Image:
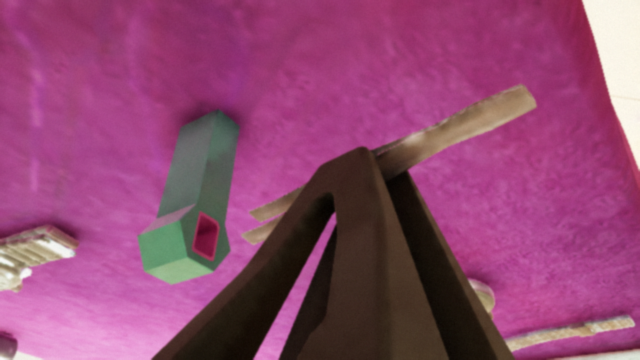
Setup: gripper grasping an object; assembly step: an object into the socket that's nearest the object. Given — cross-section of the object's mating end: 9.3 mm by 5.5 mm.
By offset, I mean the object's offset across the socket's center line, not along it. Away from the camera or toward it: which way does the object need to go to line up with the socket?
away
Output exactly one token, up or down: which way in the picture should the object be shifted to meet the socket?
up
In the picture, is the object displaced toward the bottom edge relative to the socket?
Yes
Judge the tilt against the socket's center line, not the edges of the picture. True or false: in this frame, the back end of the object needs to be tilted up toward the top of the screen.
False
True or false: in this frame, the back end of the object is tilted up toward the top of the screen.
True
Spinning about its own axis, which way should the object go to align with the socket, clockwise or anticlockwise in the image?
It should go anticlockwise.
